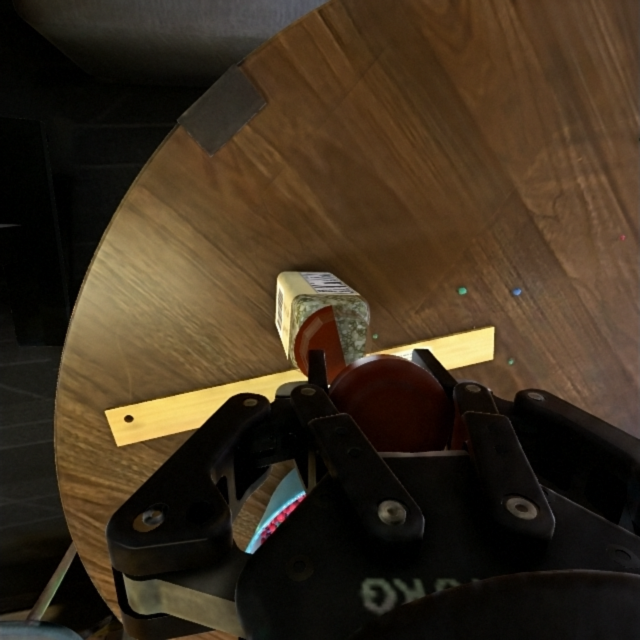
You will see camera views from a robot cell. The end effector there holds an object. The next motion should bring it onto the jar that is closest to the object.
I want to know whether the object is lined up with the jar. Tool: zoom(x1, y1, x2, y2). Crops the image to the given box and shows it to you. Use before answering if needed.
zoom(250, 270, 500, 520)
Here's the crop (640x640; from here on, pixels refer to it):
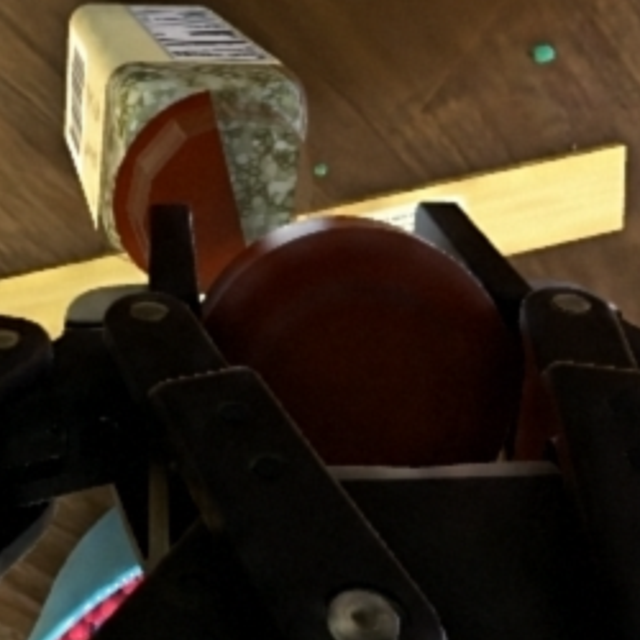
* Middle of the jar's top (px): [238, 212]
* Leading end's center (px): [336, 365]
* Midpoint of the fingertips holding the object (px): [297, 247]
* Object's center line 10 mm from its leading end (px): [351, 388]
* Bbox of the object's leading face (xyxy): [184, 214, 487, 513]
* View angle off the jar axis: 28°
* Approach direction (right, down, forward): [-0.22, -0.30, 0.93]
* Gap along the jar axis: 43 mm

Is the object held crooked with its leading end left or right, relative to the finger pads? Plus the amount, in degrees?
Right, 1°

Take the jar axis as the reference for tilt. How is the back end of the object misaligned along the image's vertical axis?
Tilted up

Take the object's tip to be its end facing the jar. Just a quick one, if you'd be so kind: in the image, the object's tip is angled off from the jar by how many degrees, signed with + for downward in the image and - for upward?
+15°

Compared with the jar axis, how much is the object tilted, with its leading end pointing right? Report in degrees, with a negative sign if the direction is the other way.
+10

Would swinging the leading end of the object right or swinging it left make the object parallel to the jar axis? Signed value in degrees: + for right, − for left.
-10

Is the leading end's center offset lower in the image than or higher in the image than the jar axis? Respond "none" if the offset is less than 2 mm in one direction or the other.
Lower

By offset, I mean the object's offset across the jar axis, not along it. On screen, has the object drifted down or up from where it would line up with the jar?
Down
